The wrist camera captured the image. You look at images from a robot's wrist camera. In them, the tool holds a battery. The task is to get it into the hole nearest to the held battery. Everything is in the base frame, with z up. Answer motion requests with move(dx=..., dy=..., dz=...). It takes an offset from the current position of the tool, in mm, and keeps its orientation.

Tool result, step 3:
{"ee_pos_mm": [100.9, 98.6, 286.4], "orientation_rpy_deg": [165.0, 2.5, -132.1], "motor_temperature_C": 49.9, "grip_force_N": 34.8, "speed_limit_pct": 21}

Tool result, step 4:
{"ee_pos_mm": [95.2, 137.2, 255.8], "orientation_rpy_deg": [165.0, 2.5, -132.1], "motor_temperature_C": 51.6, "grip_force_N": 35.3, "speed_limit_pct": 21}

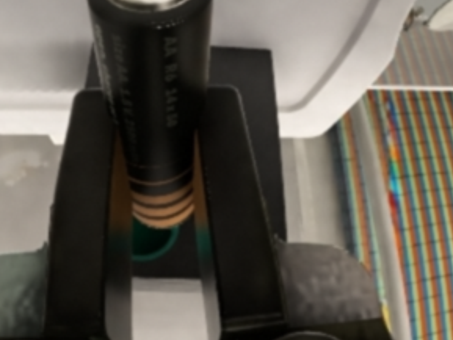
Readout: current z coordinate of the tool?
255.8

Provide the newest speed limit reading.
21%

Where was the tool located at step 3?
[100.9, 98.6, 286.4]

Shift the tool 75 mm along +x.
move(dx=75.0, dy=0.0, dz=0.0)
